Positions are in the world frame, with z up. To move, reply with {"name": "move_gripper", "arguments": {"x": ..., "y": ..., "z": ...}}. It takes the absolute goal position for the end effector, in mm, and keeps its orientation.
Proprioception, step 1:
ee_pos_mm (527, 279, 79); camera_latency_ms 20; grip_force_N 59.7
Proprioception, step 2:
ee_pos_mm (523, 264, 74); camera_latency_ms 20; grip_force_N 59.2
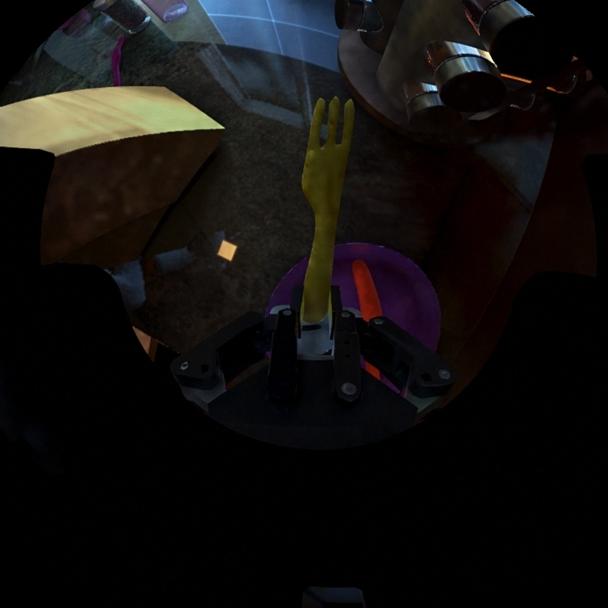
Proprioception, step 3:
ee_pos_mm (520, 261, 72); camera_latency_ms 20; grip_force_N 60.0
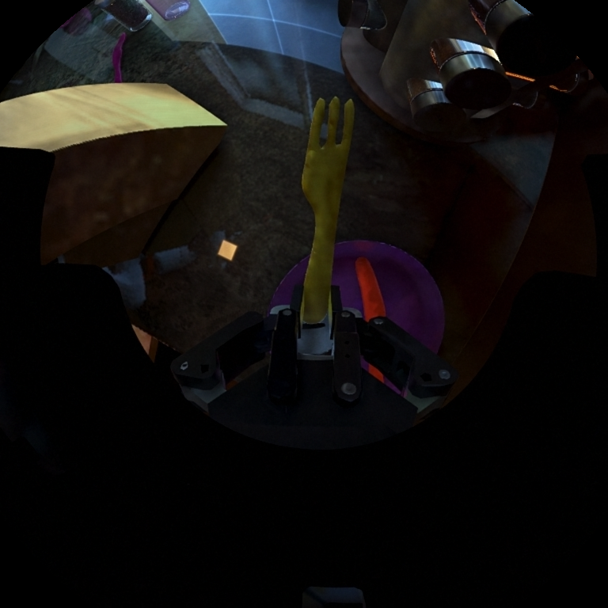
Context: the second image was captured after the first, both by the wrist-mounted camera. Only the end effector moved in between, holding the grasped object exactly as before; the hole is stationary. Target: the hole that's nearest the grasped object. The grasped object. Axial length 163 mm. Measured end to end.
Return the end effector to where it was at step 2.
{"name": "move_gripper", "arguments": {"x": 523, "y": 264, "z": 74}}
